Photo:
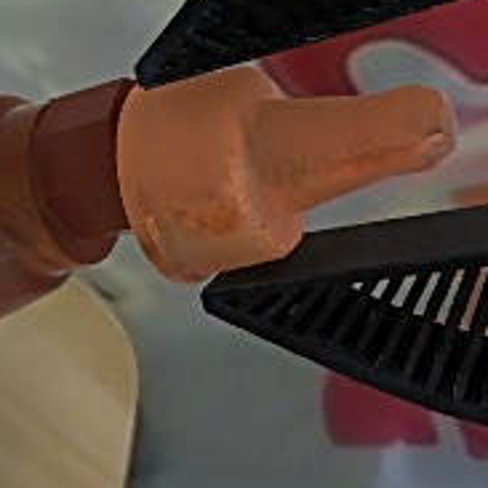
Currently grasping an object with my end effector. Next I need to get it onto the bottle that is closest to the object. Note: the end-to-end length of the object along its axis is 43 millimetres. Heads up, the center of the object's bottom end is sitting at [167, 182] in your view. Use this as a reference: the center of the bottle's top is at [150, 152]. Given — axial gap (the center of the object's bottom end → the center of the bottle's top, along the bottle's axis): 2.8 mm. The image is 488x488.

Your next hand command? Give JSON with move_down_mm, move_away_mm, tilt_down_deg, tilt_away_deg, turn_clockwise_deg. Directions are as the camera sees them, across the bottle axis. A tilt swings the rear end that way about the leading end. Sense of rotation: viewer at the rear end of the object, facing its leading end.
{"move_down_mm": -5.3, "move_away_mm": 2.2, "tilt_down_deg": -1, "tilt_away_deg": -1, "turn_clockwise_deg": 0}
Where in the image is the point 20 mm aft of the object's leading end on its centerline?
[290, 156]
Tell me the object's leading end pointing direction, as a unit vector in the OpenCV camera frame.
[-0.82, 0.16, 0.55]
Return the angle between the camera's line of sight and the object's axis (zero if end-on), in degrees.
64
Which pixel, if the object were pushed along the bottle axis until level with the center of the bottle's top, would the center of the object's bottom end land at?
[151, 186]
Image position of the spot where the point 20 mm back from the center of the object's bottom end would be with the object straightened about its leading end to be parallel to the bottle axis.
[289, 155]
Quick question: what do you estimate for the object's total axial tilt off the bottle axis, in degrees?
2
